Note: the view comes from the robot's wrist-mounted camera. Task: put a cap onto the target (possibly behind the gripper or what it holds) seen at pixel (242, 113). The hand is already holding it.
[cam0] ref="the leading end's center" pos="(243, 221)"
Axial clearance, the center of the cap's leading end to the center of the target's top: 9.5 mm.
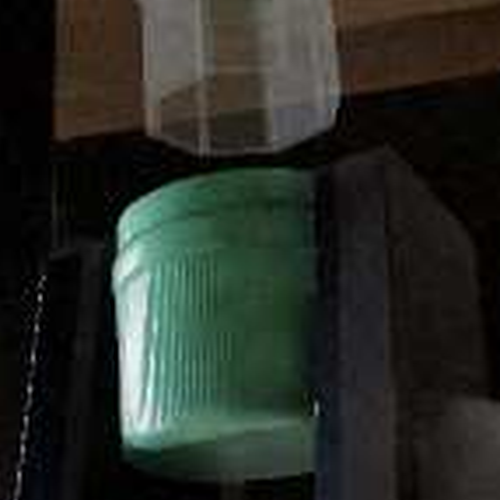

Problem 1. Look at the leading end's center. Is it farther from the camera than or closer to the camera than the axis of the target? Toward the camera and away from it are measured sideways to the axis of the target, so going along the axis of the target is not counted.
Farther
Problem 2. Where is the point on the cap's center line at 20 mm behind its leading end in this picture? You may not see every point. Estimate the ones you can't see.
(259, 423)
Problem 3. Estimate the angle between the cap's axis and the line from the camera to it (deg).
67 deg
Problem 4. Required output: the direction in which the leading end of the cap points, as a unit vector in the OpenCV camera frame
[-0.11, -0.86, 0.50]
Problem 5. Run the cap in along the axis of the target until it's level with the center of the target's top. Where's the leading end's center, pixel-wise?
(238, 135)
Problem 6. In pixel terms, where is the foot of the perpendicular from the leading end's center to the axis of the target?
(248, 201)
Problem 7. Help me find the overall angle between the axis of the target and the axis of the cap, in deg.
1 deg
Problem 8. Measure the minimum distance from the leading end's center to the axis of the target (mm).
4.8 mm
